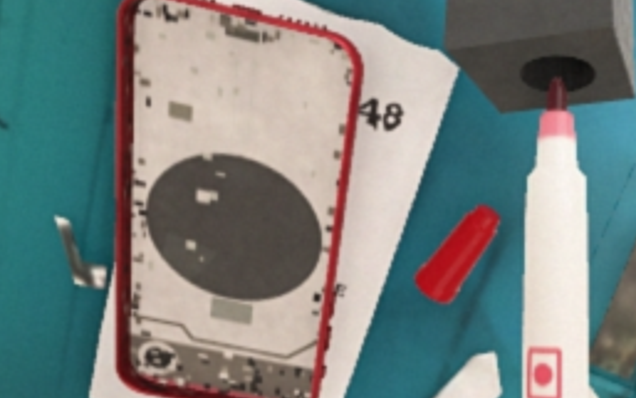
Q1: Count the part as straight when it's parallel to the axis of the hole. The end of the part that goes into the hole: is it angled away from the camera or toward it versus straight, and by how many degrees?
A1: Toward the camera, 4°
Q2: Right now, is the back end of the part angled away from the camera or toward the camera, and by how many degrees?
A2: Away from the camera, 4 degrees
